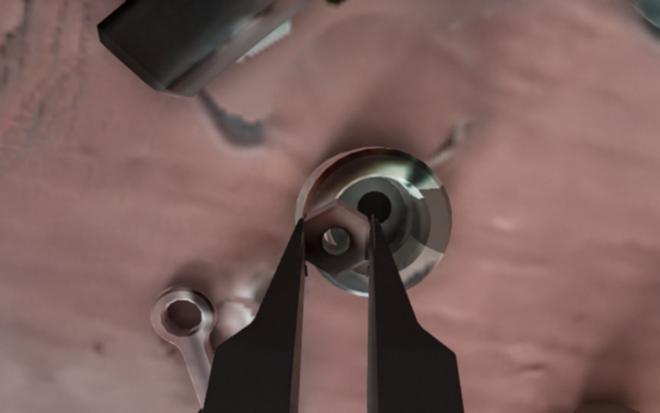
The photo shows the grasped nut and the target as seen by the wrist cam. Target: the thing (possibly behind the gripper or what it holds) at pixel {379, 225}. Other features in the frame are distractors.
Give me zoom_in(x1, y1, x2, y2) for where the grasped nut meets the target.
zoom_in(190, 60, 510, 380)
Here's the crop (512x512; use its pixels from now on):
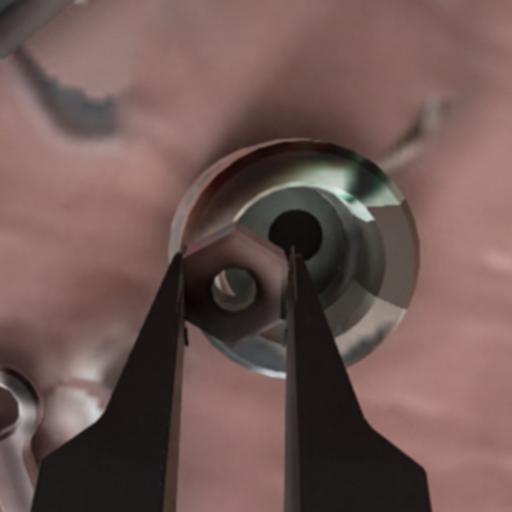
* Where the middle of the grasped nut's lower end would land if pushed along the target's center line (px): [231, 266]
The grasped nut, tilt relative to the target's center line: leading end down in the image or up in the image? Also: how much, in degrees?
1° down
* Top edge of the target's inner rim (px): [304, 182]
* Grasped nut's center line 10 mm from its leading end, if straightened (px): [240, 291]
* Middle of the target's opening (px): [302, 265]
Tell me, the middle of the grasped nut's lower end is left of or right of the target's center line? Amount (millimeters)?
11 mm left
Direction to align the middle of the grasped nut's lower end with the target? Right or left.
Right
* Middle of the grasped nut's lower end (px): [234, 274]
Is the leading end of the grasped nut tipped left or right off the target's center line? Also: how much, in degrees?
5° right
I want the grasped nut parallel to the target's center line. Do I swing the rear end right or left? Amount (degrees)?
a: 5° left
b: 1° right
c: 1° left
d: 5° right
d
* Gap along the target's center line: 5 mm
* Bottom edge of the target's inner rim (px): [301, 344]
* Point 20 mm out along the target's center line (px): [331, 299]
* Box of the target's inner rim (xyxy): [221, 183, 383, 343]
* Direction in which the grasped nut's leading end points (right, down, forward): [0.02, -0.16, 0.99]
